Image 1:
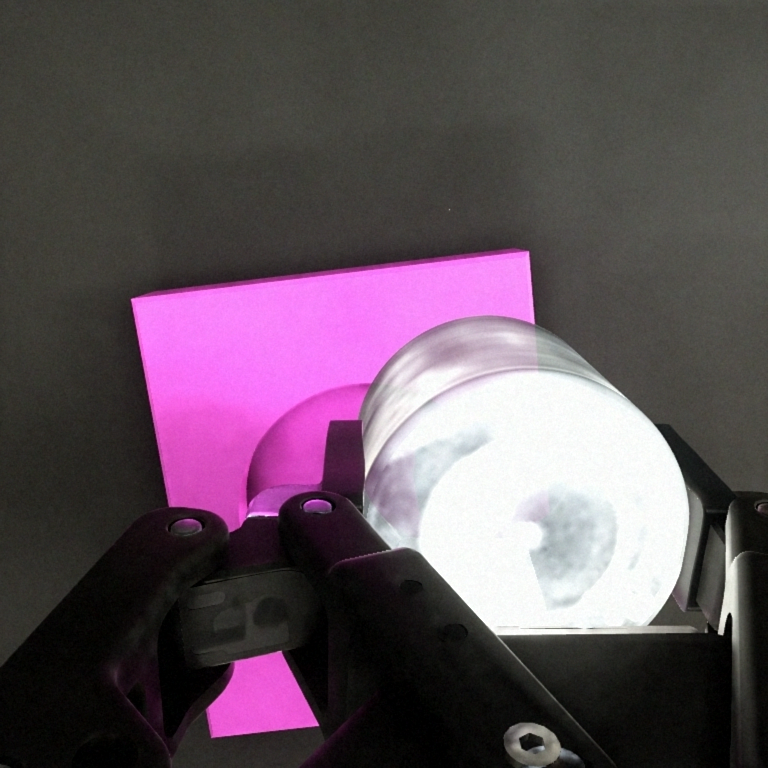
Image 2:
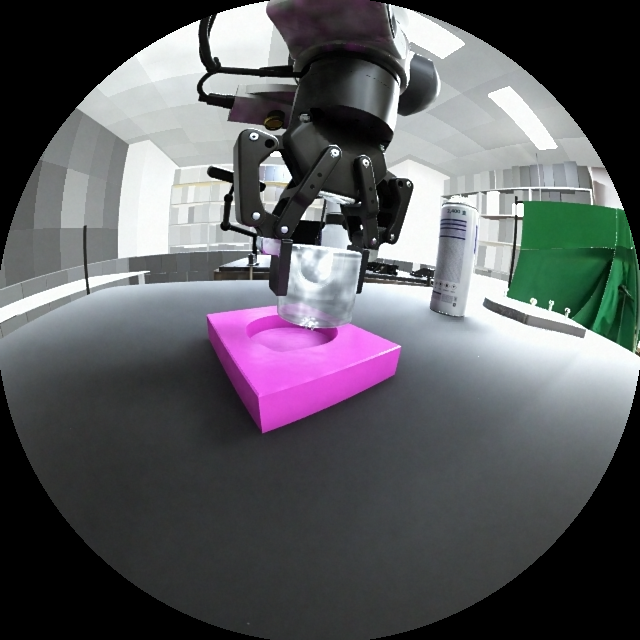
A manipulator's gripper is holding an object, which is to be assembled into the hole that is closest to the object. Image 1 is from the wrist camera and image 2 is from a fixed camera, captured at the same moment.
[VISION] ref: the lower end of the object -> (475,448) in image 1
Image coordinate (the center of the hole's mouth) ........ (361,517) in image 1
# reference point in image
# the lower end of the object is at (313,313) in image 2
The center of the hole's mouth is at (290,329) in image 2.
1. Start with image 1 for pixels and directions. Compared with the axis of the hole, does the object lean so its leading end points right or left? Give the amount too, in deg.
1 degree left
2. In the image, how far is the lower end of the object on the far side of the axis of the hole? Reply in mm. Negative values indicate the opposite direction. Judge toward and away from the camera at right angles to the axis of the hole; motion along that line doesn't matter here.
-13.6
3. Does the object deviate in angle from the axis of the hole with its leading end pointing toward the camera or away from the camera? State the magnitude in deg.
4 degrees toward
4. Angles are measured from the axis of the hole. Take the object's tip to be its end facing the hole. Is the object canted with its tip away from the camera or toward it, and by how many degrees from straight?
Tip toward the camera, 4°
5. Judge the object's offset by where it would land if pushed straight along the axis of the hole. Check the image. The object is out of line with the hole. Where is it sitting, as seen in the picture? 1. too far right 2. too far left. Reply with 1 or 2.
1
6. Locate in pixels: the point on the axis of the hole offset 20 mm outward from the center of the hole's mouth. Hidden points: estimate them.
(359,551)
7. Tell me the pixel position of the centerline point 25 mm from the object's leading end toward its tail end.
(492,490)
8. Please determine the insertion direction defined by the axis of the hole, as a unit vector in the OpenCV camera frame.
[-0.01, -0.20, 0.98]
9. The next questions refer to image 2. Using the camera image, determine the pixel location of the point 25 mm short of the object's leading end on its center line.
(317,281)
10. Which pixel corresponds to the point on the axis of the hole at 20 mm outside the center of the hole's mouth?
(291,299)
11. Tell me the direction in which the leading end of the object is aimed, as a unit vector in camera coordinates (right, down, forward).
[-0.12, 0.93, 0.35]
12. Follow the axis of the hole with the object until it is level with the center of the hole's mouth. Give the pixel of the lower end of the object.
(313,317)
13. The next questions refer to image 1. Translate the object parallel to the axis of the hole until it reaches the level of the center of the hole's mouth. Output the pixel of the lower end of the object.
(473,445)
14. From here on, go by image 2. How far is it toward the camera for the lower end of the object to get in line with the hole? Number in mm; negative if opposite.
28.0
